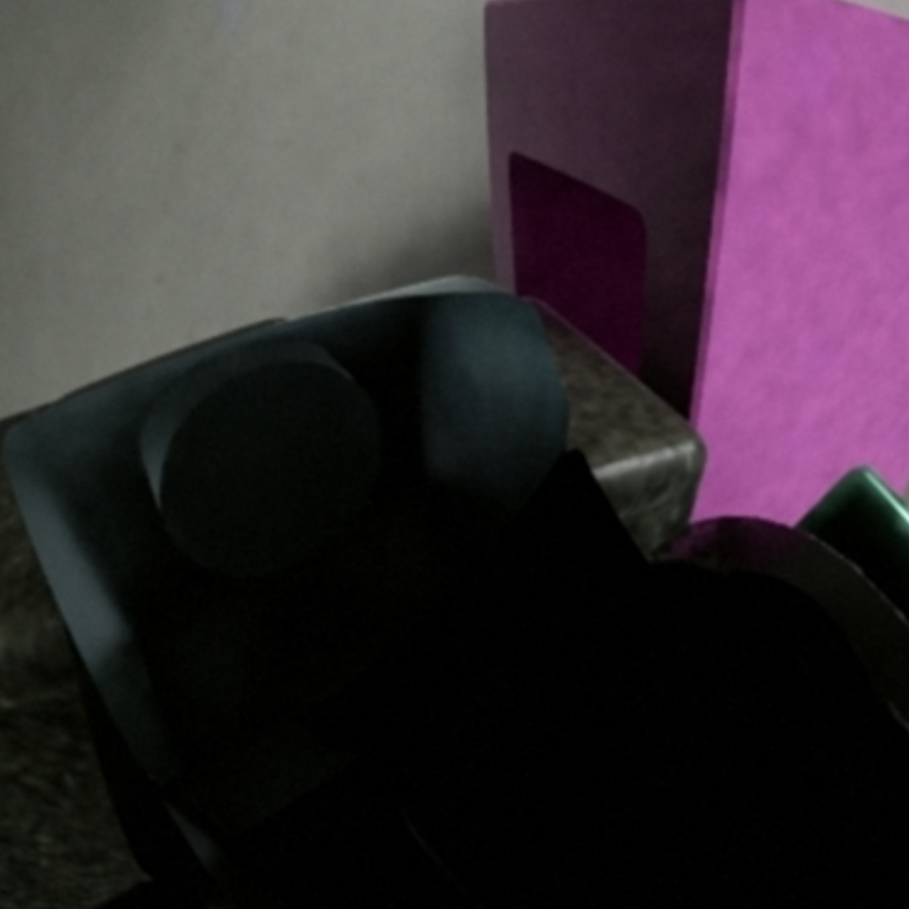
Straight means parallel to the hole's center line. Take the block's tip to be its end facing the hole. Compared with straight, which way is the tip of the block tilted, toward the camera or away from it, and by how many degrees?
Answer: Away from the camera, 7°
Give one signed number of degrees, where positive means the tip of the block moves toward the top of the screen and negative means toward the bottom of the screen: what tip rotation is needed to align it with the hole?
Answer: 4
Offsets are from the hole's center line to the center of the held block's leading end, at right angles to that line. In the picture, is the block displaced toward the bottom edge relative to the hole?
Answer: Yes
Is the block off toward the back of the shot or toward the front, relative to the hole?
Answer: Toward the front
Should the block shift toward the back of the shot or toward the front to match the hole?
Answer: Toward the back
